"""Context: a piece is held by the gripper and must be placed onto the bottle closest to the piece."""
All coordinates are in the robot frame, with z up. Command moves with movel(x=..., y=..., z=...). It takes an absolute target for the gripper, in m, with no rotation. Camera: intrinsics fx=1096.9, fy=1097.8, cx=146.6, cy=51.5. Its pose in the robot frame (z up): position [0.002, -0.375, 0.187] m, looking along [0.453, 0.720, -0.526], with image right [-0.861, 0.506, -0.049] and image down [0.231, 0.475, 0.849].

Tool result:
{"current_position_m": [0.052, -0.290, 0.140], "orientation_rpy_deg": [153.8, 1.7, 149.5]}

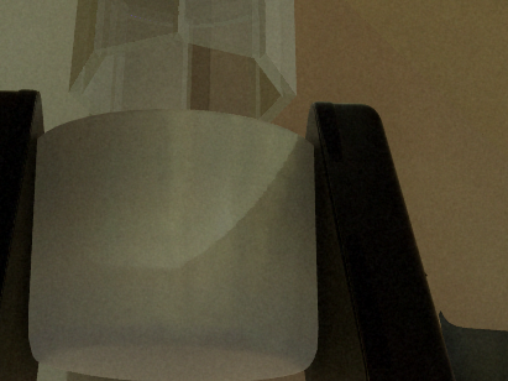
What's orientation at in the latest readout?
[153.8, 1.7, 149.5]
